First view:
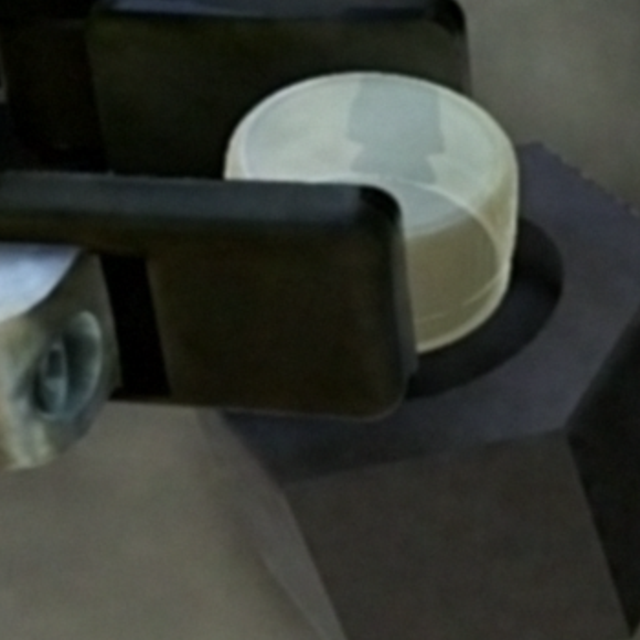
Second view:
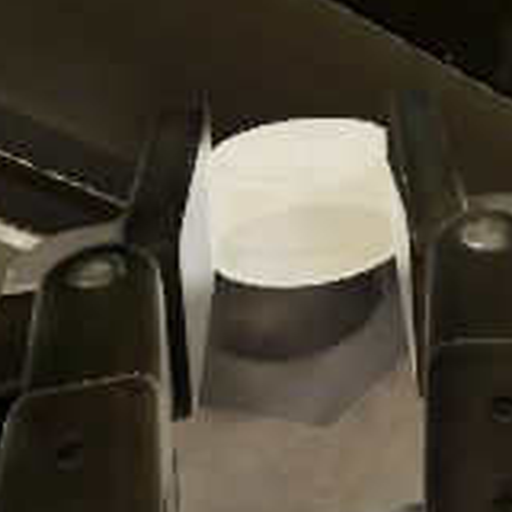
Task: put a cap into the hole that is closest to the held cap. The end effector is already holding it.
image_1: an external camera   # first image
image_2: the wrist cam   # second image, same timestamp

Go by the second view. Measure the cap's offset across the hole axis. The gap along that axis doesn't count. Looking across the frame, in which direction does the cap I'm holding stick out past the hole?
To the right.
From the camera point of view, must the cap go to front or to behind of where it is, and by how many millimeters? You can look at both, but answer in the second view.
To behind, 2.5 mm
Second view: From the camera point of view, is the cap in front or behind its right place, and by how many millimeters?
In front, 2.5 mm
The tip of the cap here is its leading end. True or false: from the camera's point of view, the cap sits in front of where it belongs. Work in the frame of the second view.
True
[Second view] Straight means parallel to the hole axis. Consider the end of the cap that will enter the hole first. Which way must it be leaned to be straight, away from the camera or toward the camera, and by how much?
Away from the camera, 19°
